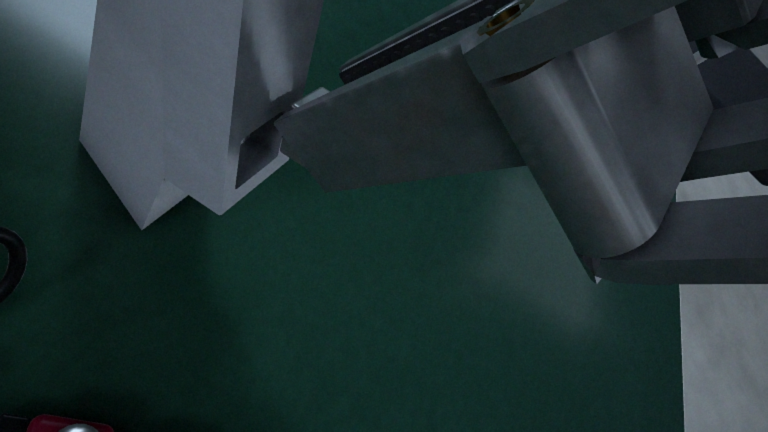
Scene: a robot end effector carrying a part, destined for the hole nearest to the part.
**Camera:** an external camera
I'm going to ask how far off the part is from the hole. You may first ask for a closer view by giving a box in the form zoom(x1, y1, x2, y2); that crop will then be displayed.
zoom(140, 0, 420, 280)
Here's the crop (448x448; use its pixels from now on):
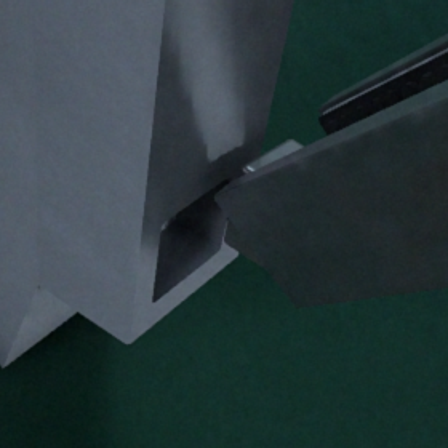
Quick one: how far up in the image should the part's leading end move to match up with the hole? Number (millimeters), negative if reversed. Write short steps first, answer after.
Leading end at (258, 187), hole at (193, 238)
Gap along the axis ≈ 4.0 mm
Pushed straight in, it lands at (239, 175)
Its miss has a component of 77.5 px up in the image
Scale that way ≈ 6.0 px/mm
Offset = 77.5 / 6.0 = 12.9 mm
So: -12.9
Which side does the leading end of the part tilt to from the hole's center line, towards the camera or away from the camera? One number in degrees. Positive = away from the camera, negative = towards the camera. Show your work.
Leading end at (258, 187)
10 mm back along its center line: (307, 217)
If it were straight, that would be at (307, 218)
The difference has a component of 0.4 px towards the camera
At about 1.85 px/mm, that's 0.4 / 1.85 = 0.2 mm
Its rear end leans asin(0.2 / 10) = 1° that way, so its leading end points away from the camera
So: 1
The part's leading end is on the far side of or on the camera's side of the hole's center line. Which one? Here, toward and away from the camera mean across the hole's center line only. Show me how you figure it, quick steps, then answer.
Leading end at (258, 187), hole at (193, 238)
Gap along the axis ≈ 4.0 mm
Pushed straight in, it lands at (239, 175)
Its miss has a component of 5.2 px away from the camera
Scale that way ≈ 2.39 px/mm
Offset = 5.2 / 2.39 = 2.2 mm
So: Far side
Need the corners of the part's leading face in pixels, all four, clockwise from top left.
(239, 164), (296, 132), (275, 206), (220, 243)
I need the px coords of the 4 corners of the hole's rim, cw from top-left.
(161, 224), (236, 171), (220, 250), (151, 305)
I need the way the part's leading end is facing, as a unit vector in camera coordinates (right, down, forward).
[-0.83, -0.53, 0.16]
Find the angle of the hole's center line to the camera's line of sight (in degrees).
67°
